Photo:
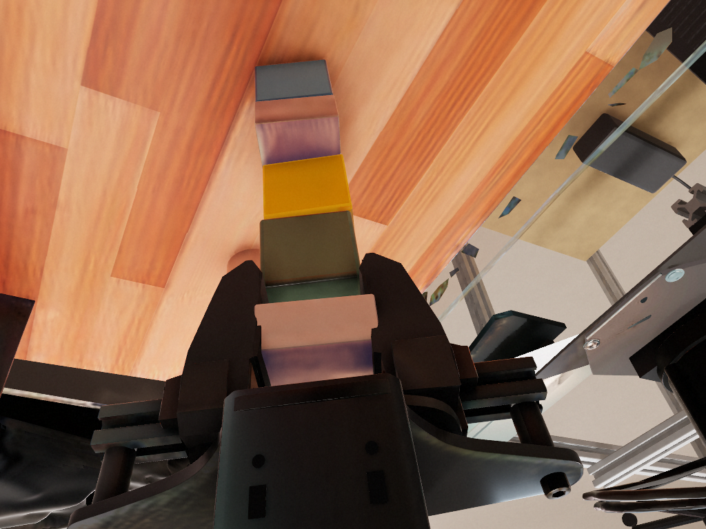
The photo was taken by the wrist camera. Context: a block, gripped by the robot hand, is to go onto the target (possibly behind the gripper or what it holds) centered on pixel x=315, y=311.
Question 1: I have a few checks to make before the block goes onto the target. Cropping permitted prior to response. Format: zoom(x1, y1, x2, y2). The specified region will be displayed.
zoom(190, 190, 480, 480)
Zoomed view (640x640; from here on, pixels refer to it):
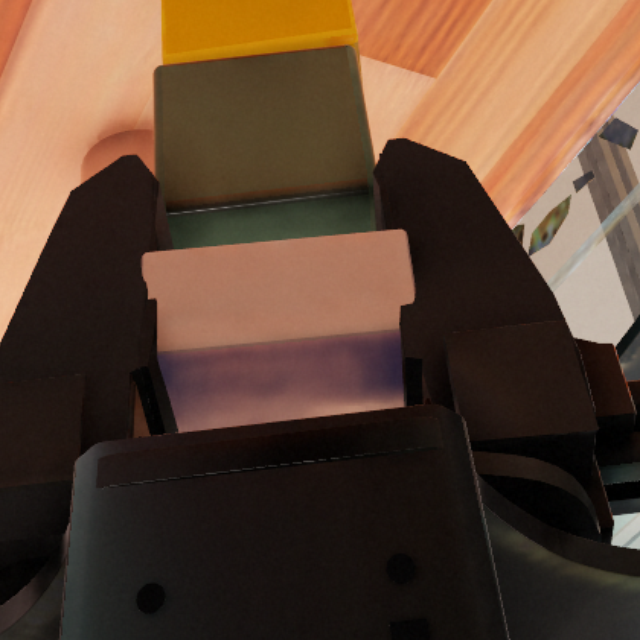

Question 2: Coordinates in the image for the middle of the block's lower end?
[282, 315]

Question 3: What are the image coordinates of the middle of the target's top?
[277, 268]

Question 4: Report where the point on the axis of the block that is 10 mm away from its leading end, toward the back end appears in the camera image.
[287, 384]

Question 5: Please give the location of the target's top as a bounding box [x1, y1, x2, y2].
[152, 185, 386, 343]

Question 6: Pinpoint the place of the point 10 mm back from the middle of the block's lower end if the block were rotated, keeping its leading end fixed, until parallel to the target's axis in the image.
[289, 384]

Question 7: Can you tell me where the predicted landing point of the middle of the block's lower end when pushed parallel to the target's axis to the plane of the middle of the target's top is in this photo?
[270, 200]

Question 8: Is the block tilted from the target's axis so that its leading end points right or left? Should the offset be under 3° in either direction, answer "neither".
neither

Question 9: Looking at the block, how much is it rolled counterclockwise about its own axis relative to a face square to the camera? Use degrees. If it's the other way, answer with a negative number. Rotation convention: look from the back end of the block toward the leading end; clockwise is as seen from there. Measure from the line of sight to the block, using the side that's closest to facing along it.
1.2

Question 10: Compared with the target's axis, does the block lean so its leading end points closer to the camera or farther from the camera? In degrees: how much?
Farther, 0.5°

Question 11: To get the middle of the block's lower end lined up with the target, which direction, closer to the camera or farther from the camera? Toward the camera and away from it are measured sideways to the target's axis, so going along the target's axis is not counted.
Farther

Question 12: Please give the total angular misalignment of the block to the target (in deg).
1.4°
